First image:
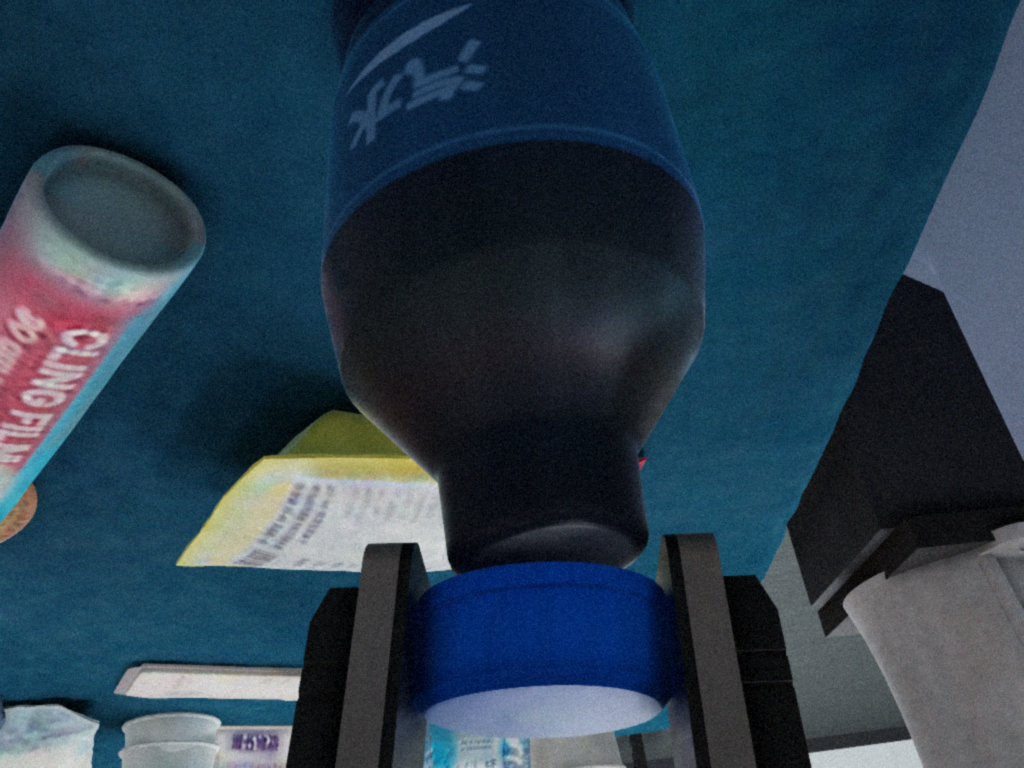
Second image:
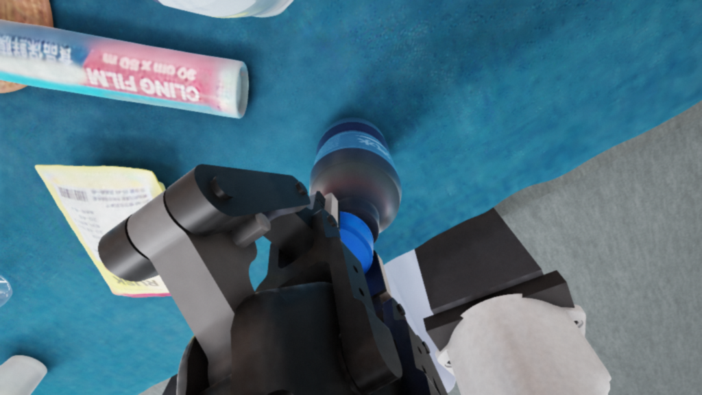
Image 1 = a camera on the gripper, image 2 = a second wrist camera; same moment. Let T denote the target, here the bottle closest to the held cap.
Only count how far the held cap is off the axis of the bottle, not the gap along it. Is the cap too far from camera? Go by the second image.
Yes
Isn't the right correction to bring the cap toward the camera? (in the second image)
Yes
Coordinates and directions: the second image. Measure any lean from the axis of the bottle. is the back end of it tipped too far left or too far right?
left
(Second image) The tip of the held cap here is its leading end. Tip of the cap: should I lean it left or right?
Left.
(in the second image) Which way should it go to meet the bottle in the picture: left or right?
Right
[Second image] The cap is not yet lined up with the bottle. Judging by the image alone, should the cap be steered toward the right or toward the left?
Toward the right
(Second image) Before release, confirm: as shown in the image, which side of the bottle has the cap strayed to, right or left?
Left
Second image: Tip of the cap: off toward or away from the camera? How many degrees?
Away, 4.7°
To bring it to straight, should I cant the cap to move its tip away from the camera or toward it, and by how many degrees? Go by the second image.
Tip toward the camera, 4.7°
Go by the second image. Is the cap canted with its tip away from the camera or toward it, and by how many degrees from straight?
Tip away from the camera, 4.7°
